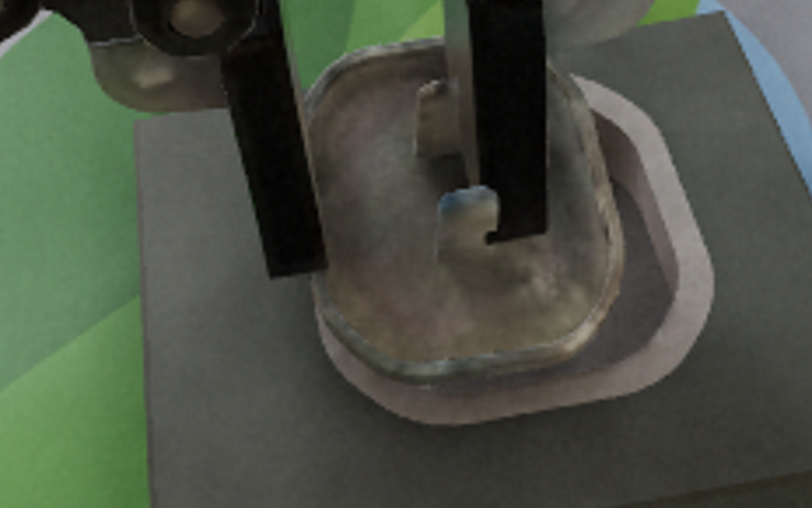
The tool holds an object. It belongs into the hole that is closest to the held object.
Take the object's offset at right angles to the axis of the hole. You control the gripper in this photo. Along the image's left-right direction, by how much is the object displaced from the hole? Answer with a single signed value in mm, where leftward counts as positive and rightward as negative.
+4.5 mm
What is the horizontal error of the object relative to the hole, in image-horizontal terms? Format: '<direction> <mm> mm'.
left 4.5 mm
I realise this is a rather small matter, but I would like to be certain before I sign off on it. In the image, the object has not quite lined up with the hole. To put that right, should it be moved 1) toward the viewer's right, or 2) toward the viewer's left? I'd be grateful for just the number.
1
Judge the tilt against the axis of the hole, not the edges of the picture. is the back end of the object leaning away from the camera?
no
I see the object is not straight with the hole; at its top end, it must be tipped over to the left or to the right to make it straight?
It must be tipped to the left.
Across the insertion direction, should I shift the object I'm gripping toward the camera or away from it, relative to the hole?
I should shift it away from the camera.
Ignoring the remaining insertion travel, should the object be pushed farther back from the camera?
Yes.
